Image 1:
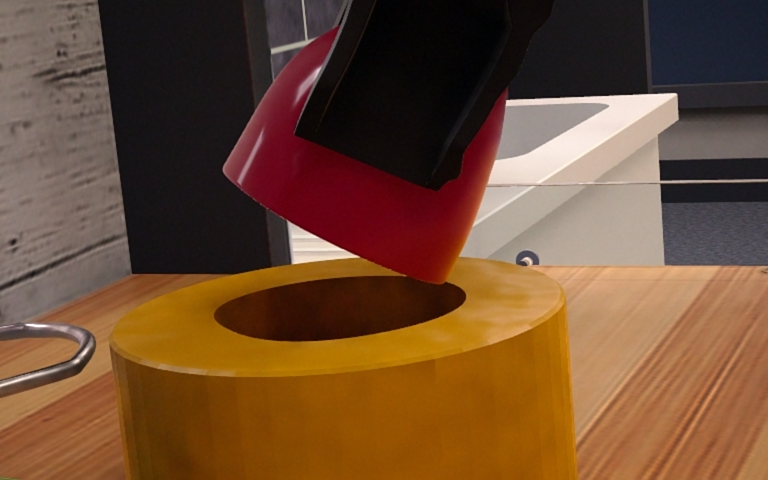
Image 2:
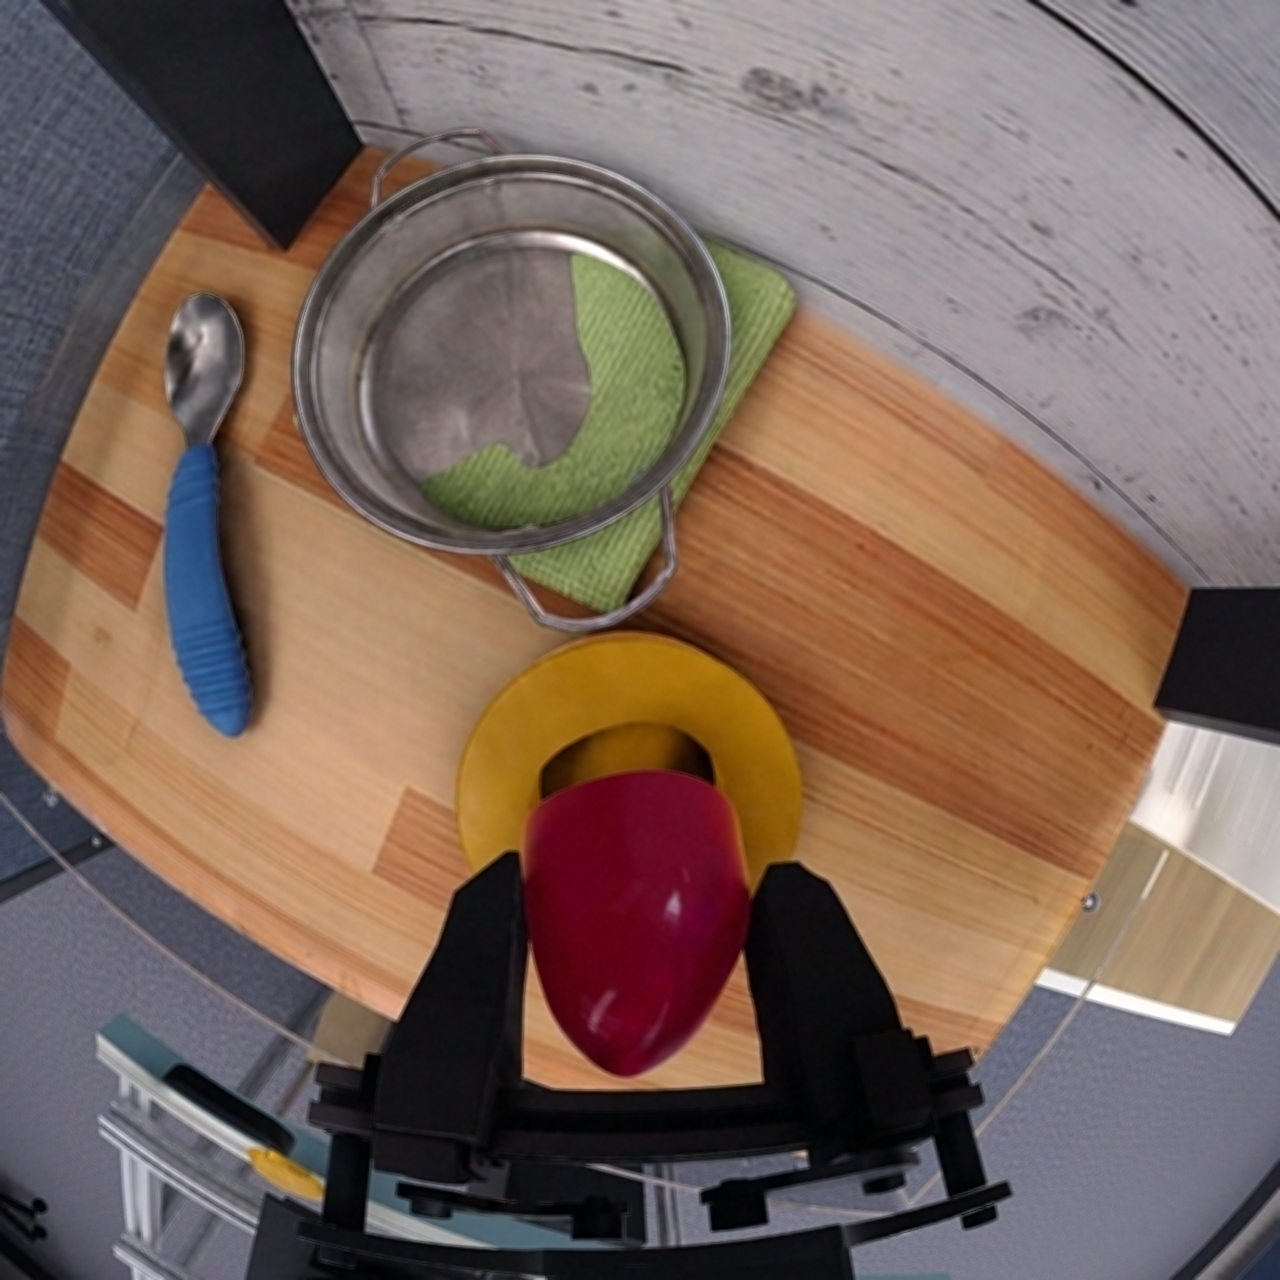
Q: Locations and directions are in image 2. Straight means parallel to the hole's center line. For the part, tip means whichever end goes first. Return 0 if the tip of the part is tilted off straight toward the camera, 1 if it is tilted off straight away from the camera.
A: 0
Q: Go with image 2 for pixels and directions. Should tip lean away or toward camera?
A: away
